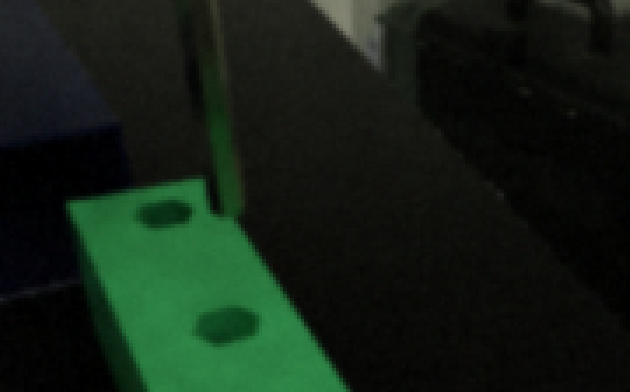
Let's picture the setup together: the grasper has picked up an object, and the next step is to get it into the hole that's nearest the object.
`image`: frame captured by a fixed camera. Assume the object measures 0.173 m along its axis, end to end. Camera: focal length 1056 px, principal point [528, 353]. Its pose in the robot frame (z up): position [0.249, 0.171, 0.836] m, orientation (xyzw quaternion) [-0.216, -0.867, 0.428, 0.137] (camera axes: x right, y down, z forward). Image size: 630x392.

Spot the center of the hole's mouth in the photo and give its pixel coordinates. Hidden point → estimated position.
[227, 325]

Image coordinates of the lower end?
[228, 212]

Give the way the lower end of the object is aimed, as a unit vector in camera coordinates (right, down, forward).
[-0.07, 0.81, 0.58]

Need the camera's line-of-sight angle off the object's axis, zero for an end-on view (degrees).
62.0°

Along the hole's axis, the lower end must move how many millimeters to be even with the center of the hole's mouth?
15.1 mm

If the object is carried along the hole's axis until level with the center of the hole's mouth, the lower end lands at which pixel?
[241, 311]

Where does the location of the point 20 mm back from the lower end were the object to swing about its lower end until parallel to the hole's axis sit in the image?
[207, 58]

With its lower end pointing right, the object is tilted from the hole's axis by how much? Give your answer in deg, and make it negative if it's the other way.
-1.6

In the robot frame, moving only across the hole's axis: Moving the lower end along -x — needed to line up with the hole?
no

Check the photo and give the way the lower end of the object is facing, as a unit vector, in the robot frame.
[0.03, 0.01, -1.00]

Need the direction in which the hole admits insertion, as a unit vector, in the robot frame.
[0.00, 0.00, -1.00]

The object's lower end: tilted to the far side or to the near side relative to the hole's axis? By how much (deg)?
near side, 0.8°

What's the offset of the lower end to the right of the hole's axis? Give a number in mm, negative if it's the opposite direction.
+2.0

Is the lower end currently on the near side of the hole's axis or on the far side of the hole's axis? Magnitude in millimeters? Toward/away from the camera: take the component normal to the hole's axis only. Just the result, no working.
far side, 2.8 mm

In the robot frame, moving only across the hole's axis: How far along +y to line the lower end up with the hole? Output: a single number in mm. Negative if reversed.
+2.3

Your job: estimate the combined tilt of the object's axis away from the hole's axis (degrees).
1.8°
